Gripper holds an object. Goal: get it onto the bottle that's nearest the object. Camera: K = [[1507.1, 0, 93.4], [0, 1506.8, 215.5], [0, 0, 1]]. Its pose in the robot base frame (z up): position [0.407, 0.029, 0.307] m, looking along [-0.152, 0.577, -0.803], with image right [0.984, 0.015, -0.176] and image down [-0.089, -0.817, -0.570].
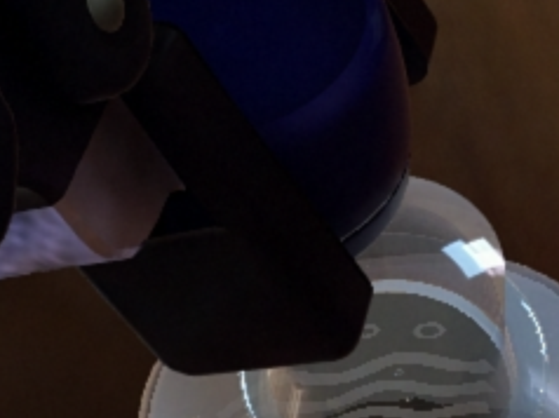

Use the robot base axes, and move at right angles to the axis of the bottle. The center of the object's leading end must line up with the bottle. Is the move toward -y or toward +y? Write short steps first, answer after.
Move to the right ≈ 10.9 mm, along [1.00, 0.00, 0.00]
Move away from the viewer ≈ -8.9 mm, along [0.00, 1.00, 0.00]
y: 10.9 × 0.0 + -8.9 × 1.0 = -8.9 mm
Answer: -y
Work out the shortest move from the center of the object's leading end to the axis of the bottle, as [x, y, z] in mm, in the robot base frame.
[10.9, -8.9, 0.0]
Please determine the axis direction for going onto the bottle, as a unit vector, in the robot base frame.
[0.00, 0.00, -1.00]
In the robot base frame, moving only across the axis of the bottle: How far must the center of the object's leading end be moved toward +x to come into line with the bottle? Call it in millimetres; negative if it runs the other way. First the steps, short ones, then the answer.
Move to the right ≈ 10.9 mm, along [1.00, 0.00, 0.00]
Move away from the viewer ≈ -8.9 mm, along [0.00, 1.00, 0.00]
x: 10.9 × 1.0 + -8.9 × 0.0 = 10.9 mm
Answer: +10.9
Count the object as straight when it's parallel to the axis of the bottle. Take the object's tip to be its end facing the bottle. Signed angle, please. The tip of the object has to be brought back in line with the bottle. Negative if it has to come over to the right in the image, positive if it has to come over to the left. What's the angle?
5°
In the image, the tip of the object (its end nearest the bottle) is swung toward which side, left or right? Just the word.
right
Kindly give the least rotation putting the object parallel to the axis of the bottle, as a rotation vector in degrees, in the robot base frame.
[4, 5, 0]
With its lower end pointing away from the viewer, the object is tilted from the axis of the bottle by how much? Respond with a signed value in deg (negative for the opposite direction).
-4
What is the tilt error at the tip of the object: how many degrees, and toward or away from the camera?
4° toward the camera
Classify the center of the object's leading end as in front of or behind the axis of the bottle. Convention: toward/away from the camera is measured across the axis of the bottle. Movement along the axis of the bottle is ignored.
behind
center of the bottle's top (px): (386, 267)
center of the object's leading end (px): (268, 182)
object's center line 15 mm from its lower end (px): (239, 81)
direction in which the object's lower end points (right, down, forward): [0.27, 0.62, 0.74]
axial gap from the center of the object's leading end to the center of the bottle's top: 3.9 mm
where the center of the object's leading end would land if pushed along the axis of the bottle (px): (271, 204)
